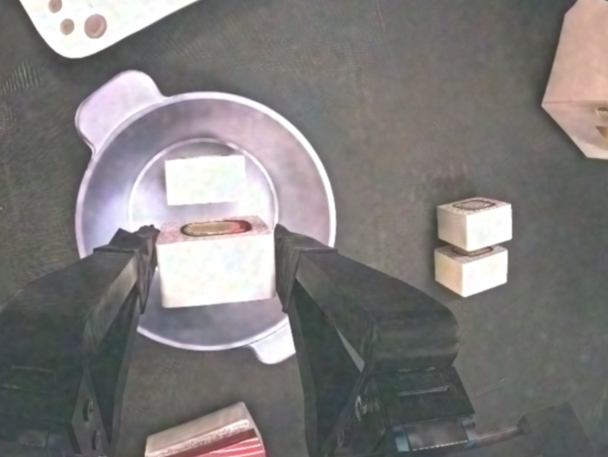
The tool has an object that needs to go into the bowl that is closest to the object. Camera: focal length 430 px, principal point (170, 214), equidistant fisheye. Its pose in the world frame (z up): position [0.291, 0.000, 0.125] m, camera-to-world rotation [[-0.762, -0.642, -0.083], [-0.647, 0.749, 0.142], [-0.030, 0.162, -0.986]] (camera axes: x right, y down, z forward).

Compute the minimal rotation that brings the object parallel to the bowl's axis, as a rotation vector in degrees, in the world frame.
[0, 0, 0]

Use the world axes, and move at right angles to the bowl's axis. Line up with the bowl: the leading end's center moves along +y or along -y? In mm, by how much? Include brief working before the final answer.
Move right ≈ -0.3 mm, along [-0.76, -0.65, 0.00]
Move toward the bottom of the picture ≈ -2.2 mm, along [-0.65, 0.76, 0.00]
y: -0.3 × -0.65 + -2.2 × 0.76 = -1.5 mm
Answer: 1.5 mm -y

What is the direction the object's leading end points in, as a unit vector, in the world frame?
[0.00, 0.00, -1.00]

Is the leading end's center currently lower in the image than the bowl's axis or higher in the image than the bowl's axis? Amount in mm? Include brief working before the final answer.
Leading end at (212, 245), bowl at (208, 229)
Gap along the axis ≈ 21.4 mm
Pushed straight in, it lands at (209, 233)
Its miss has a component of 4.8 px toward the bottom of the picture
Scale that way ≈ 2.23 px/mm
Offset = 4.8 / 2.23 = 2.2 mm
Answer: 2.2 mm lower

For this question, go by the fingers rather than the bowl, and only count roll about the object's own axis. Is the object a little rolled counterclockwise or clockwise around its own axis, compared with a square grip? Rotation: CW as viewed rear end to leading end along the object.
Counterclockwise

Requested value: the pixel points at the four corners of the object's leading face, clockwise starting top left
(162, 222), (257, 214), (260, 266), (168, 274)

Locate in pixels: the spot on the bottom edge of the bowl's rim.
(205, 346)

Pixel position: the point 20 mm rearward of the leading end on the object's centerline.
(216, 258)

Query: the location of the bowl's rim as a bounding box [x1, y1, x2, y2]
[81, 98, 329, 345]

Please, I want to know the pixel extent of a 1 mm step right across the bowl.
2.3

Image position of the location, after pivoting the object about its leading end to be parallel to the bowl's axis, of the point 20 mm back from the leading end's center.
(216, 258)
